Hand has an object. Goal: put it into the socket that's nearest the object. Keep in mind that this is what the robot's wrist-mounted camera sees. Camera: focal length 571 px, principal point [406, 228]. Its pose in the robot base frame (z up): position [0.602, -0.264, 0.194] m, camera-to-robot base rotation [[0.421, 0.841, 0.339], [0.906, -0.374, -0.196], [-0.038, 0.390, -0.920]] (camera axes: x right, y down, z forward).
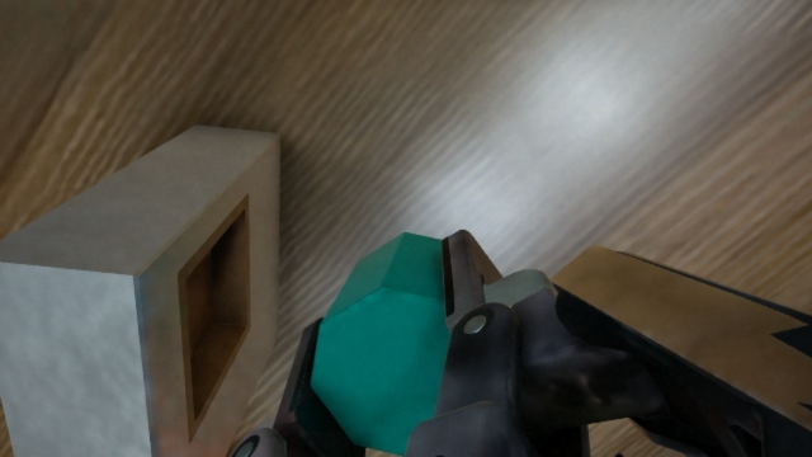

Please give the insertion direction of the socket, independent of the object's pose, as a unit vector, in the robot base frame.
[-0.51, -0.86, 0.00]
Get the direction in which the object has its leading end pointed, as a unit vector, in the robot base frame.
[-0.57, -0.82, -0.10]
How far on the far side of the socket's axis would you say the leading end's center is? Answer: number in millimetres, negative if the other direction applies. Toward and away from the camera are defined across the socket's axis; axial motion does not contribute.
-15.3
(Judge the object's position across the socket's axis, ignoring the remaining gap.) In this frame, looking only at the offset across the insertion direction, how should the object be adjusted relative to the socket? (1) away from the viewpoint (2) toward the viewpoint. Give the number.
1
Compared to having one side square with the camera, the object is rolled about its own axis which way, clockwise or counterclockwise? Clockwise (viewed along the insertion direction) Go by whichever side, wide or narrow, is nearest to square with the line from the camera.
counterclockwise
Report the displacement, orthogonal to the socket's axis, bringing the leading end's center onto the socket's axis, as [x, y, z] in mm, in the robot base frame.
[7.3, -4.3, -12.7]
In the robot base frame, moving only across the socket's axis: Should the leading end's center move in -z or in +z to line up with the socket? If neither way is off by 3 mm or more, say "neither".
-z
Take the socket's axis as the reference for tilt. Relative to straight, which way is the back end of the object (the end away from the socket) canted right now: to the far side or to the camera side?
Camera side
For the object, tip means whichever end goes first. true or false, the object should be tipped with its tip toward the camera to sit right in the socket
true
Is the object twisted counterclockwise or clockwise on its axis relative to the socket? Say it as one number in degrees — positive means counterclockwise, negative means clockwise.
-6.2
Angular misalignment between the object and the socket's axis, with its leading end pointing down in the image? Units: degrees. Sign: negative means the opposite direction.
-6.8
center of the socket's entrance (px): [221, 306]
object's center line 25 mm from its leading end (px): [437, 340]
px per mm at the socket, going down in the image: 3.8
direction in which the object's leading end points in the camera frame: [-0.98, -0.21, 0.06]
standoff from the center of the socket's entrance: 32.2 mm
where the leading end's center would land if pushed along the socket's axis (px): [203, 303]
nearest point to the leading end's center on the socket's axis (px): [341, 319]
